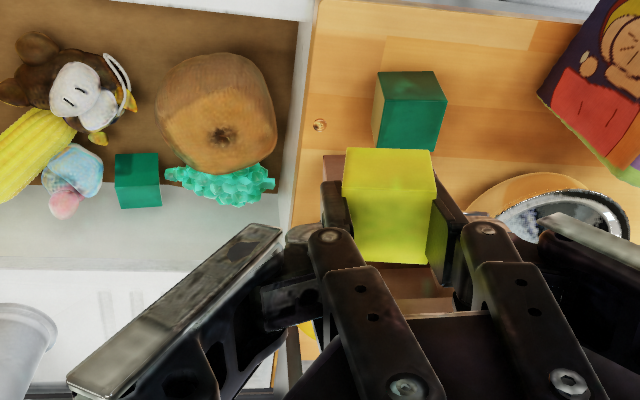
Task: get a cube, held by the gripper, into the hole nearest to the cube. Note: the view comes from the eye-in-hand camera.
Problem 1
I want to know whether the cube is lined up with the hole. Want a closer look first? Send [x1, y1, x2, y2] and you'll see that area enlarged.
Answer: [210, 130, 470, 390]
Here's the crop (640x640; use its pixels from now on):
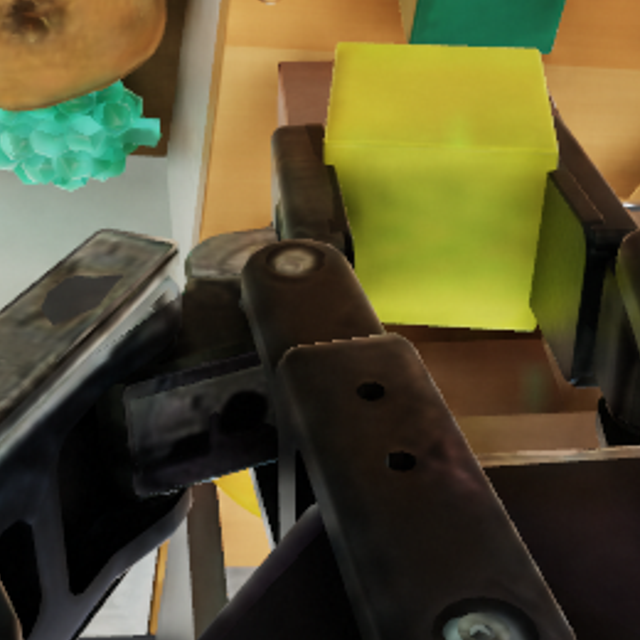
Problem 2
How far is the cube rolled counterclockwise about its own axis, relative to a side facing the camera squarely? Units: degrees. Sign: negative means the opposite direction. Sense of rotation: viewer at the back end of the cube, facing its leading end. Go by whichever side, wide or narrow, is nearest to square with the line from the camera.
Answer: 2
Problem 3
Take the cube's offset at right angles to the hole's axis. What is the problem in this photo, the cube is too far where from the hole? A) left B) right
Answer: A
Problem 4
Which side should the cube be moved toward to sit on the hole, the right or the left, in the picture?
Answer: right
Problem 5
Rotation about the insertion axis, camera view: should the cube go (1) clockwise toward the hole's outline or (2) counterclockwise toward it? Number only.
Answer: 2
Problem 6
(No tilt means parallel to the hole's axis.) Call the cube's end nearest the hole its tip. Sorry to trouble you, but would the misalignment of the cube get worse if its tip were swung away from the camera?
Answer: No
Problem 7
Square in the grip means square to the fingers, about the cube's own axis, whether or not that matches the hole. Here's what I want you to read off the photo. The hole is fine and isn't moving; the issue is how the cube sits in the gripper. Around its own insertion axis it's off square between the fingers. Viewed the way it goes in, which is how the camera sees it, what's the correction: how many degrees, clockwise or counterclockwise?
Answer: 9 degrees counterclockwise
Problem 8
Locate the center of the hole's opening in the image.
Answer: [472, 335]
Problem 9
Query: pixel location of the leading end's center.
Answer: [427, 264]
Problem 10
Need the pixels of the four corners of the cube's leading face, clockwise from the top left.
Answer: [334, 205], [521, 214], [535, 333], [321, 321]
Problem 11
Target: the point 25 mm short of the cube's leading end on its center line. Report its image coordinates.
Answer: [437, 120]
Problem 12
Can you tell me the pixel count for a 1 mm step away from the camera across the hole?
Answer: 4.3
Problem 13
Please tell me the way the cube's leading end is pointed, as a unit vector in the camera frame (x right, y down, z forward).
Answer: [0.02, 0.84, 0.54]
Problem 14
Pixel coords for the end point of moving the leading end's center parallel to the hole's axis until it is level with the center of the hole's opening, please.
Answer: [420, 330]
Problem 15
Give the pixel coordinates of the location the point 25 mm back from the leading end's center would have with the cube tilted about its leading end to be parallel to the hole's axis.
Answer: [441, 123]
